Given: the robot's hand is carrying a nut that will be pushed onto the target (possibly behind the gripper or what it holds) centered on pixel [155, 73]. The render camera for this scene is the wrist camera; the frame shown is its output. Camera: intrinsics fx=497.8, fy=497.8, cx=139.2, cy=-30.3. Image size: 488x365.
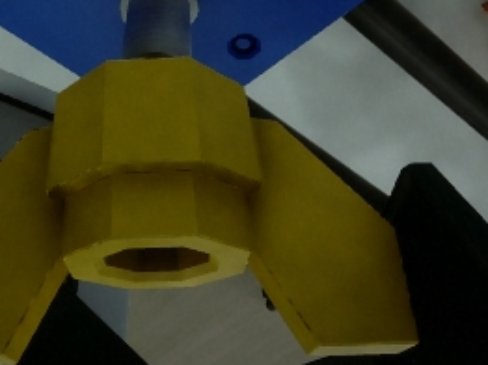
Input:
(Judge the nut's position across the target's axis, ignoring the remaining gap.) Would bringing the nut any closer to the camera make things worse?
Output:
Yes

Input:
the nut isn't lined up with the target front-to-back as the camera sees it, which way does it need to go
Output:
back, away from the camera

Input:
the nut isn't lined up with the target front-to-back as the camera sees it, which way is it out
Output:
forward, toward the camera

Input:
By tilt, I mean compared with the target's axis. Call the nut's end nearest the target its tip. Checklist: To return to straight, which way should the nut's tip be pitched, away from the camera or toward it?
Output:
The tip should be pitched 13.9° away from the camera.

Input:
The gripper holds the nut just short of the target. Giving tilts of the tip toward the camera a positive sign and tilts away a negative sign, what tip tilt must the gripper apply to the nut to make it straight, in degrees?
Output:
-13.9°

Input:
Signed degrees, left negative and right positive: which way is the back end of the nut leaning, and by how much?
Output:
+5.2°
